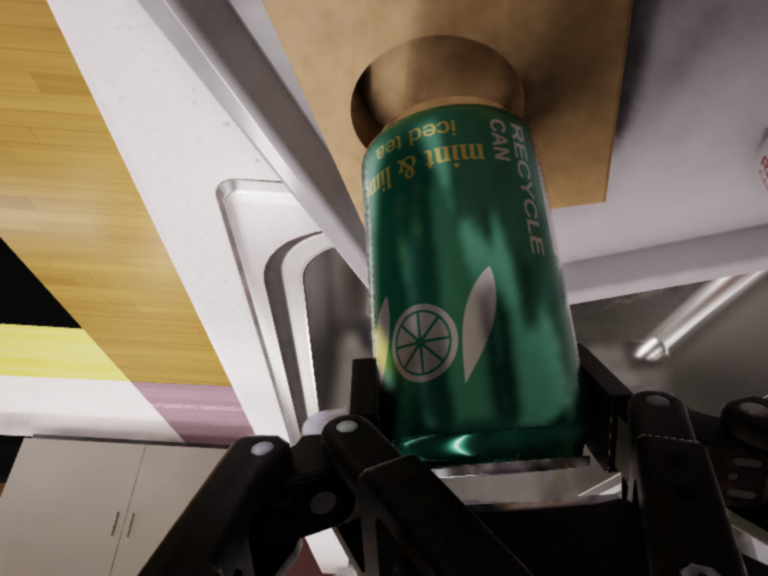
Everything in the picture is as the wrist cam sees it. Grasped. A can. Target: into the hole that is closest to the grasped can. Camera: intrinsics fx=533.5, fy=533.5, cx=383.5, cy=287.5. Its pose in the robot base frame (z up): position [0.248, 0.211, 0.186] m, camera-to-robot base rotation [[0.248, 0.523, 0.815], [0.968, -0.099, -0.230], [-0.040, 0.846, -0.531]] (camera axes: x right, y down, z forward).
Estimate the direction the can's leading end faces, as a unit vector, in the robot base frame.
[-0.25, -0.05, -0.97]

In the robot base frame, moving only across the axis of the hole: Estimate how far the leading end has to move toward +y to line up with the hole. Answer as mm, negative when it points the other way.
-3

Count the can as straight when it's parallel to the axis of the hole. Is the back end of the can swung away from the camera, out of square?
Yes

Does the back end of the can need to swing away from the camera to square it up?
No

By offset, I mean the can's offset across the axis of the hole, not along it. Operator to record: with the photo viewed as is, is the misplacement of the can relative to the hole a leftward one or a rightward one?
Rightward

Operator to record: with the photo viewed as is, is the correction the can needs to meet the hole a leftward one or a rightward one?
Leftward

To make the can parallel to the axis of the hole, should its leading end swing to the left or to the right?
Right

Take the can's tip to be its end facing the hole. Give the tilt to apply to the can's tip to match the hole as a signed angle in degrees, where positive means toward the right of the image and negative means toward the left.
+5°

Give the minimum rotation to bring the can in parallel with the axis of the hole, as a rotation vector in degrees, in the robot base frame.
[3, -15, 0]
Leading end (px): [445, 140]
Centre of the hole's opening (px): [436, 115]
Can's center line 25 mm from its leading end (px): [454, 207]
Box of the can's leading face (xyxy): [375, 93, 517, 177]
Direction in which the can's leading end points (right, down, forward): [-0.07, -0.95, 0.32]
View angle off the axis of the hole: 40 degrees
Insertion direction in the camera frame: [0.04, -0.85, 0.53]
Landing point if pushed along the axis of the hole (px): [444, 114]
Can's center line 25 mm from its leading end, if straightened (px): [447, 197]
